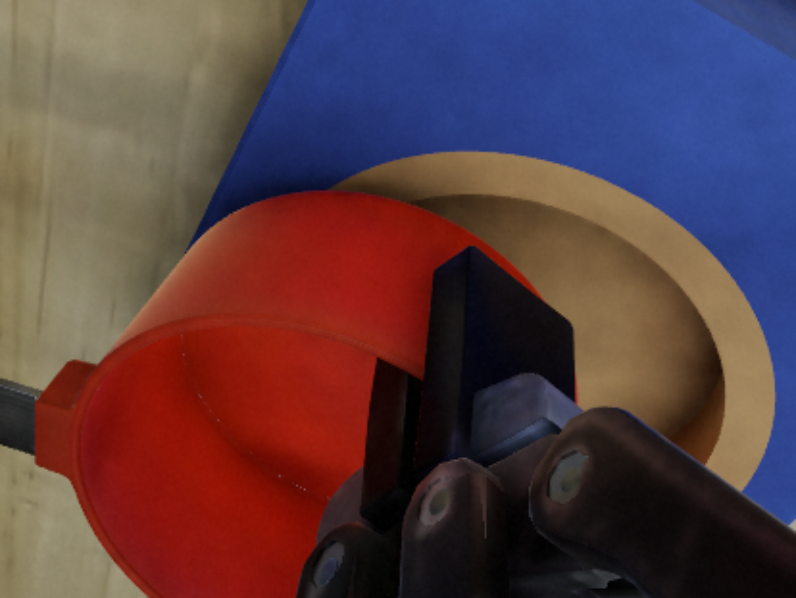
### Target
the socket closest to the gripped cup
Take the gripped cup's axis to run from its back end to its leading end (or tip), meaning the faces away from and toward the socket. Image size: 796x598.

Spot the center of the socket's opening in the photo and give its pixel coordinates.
(501,379)
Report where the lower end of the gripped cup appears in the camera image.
(369,361)
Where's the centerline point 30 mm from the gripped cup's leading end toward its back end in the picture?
(312,495)
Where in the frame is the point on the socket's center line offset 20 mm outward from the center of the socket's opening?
(475,465)
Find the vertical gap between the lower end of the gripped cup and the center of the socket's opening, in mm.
3.4 mm
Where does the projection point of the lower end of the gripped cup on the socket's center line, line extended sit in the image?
(497,392)
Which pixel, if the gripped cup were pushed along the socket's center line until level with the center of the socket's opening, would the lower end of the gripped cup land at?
(375,348)
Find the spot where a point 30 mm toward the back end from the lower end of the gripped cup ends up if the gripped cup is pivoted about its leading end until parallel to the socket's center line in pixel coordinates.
(310,494)
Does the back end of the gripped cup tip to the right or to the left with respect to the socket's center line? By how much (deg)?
right, 1°
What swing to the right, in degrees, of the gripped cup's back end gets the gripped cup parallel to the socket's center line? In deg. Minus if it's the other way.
-1
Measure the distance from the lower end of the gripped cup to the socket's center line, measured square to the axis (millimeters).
21.9 mm
